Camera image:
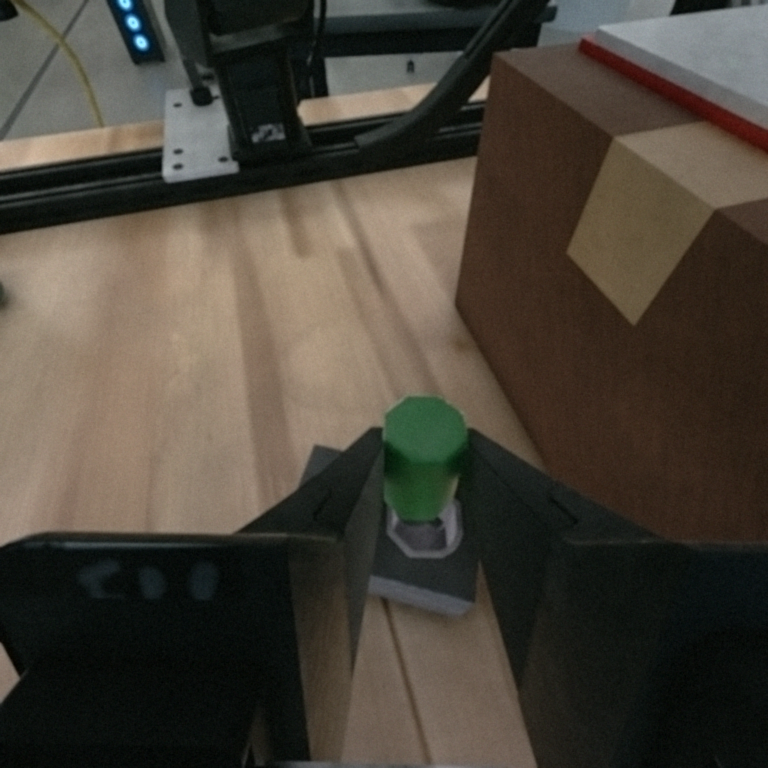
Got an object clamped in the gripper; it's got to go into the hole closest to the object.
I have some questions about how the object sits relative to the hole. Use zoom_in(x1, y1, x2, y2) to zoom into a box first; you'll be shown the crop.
zoom_in(310, 410, 520, 620)
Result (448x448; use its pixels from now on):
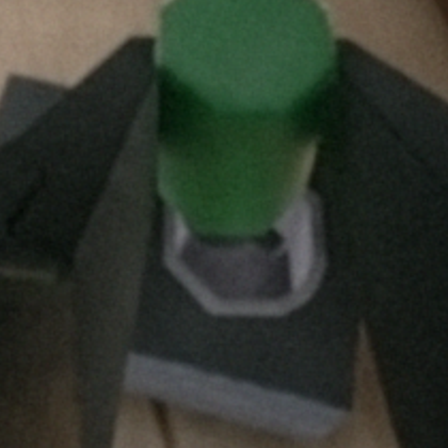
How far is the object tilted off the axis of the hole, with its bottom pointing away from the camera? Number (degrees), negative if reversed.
-6
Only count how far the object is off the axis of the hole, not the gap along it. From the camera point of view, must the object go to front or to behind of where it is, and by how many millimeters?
To front, 1.4 mm
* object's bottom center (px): x=223, y=210
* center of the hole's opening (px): x=243, y=230
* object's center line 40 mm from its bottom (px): x=241, y=66
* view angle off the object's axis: 24°
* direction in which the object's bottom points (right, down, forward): [0.00, 0.66, 0.75]
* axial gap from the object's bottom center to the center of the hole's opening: 3.3 mm
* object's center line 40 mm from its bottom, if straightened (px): x=236, y=97
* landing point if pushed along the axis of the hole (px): x=223, y=216
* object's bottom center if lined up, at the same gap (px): x=244, y=223
